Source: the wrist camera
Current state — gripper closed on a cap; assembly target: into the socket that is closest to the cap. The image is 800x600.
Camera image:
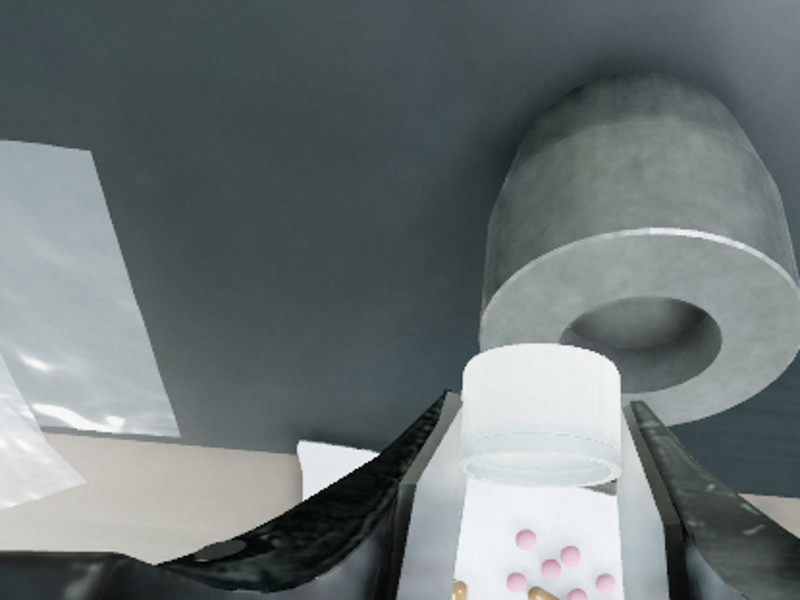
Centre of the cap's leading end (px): [541, 370]
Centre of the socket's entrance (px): [638, 349]
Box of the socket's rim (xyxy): [557, 296, 722, 393]
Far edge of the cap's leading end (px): [547, 396]
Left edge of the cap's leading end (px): [464, 370]
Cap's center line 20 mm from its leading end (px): [538, 466]
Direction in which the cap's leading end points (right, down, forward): [0.04, -0.95, 0.30]
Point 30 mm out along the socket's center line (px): [646, 482]
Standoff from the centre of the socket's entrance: 4.4 mm
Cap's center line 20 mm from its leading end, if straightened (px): [539, 457]
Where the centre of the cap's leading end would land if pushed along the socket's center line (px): [541, 353]
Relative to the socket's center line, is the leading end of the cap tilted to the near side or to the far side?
Near side
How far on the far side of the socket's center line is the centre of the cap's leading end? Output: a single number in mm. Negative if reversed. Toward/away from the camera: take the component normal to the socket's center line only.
0.5
